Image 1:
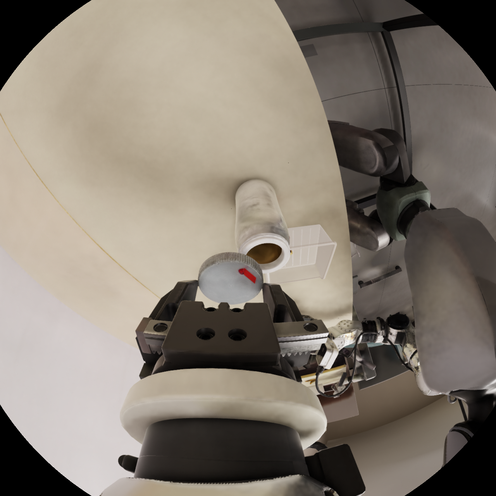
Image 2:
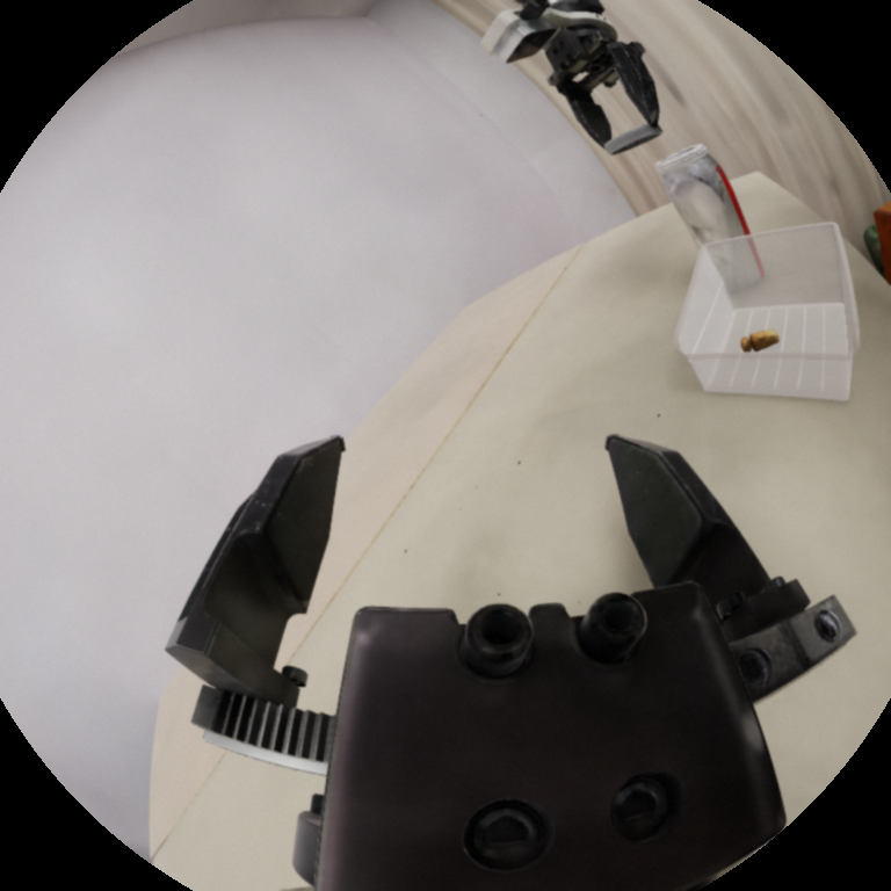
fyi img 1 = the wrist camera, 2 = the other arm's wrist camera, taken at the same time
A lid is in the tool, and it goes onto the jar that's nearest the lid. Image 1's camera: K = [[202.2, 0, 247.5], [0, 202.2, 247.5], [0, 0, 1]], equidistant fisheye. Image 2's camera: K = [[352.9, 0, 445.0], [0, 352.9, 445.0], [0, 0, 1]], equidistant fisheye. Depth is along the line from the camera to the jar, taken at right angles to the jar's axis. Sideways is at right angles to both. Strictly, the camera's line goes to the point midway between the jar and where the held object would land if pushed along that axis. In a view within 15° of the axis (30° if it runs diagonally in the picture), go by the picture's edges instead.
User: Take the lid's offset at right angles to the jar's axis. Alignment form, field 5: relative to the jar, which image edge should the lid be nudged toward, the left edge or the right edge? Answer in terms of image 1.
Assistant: Right edge

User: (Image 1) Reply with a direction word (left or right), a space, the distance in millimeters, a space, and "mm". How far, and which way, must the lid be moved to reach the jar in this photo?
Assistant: right 29.2 mm

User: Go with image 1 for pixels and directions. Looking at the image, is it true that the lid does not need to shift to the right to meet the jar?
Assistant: No

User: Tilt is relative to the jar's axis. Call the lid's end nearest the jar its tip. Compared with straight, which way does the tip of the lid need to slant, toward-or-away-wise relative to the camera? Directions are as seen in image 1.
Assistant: Toward the camera

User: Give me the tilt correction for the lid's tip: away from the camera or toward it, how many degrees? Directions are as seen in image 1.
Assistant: Toward the camera, 6°

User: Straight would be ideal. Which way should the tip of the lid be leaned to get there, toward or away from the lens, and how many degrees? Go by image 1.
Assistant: Toward the lens, 6°
